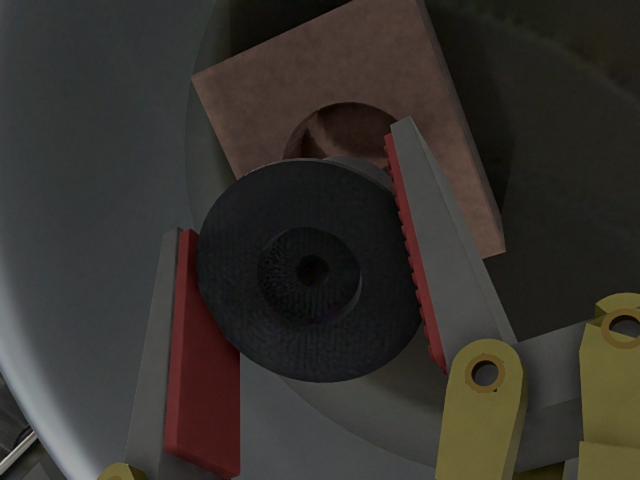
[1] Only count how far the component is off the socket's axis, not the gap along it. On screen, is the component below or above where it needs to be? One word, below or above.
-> below
